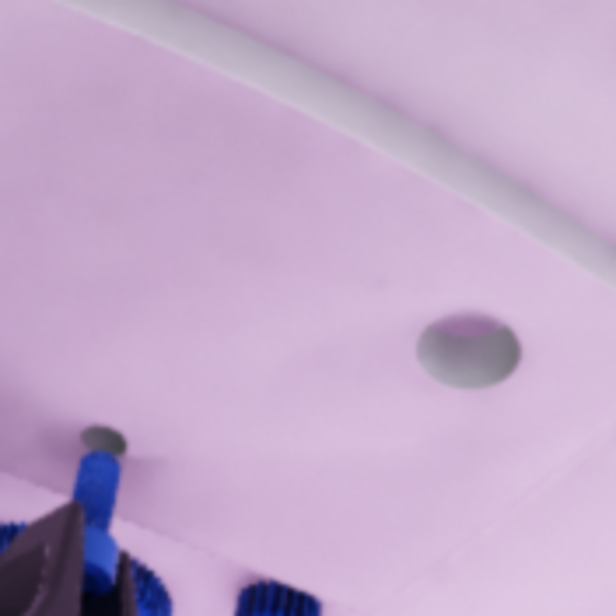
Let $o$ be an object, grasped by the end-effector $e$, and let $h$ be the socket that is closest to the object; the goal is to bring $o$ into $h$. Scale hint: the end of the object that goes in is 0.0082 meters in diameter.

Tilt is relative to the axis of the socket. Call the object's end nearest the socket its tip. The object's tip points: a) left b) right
a
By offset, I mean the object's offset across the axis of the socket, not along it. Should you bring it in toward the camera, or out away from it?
In toward the camera
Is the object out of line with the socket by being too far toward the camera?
No
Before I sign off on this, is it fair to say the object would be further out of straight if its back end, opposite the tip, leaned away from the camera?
No
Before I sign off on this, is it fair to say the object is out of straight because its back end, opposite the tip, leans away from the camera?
No
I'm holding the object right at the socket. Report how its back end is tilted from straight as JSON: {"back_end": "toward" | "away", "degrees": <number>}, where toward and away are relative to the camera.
{"back_end": "toward", "degrees": 6}
